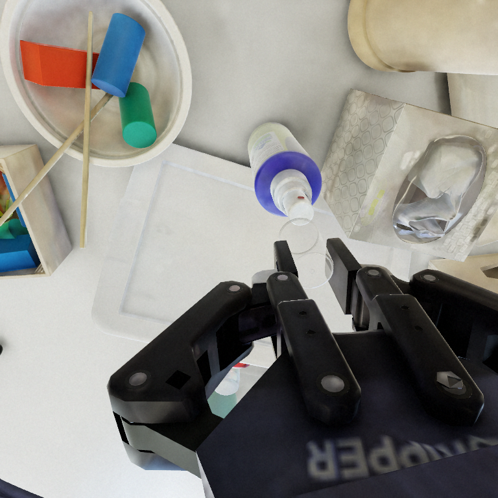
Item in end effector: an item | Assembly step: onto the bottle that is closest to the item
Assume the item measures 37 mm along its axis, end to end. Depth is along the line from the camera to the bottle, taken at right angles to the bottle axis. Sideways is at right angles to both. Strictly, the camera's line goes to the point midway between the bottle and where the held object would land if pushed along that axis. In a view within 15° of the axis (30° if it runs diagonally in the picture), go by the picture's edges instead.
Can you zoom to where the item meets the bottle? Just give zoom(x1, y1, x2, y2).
zoom(230, 190, 340, 300)
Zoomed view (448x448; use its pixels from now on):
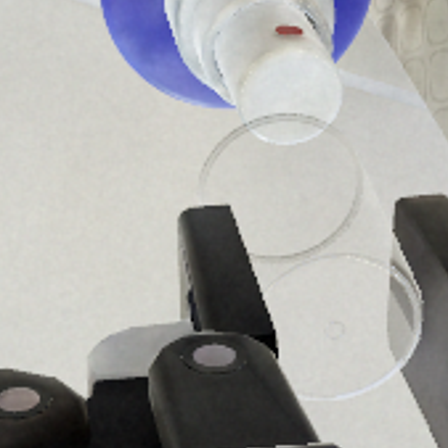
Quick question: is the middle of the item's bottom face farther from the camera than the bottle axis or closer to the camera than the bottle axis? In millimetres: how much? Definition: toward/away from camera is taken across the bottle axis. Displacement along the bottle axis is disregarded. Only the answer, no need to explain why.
Farther, 3.2 mm
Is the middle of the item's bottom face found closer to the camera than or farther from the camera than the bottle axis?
Farther
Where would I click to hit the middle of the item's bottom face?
x=280, y=189
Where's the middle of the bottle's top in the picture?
x=290, y=98
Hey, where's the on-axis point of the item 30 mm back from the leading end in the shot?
x=322, y=299
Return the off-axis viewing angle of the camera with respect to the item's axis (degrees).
28°
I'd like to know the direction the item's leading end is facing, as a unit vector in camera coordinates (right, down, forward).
[-0.04, -0.47, 0.88]
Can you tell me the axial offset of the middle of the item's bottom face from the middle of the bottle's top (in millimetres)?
19.2 mm
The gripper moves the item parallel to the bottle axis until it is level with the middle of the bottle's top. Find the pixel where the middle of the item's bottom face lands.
x=258, y=132
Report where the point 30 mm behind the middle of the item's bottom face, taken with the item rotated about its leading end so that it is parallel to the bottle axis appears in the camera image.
x=323, y=302
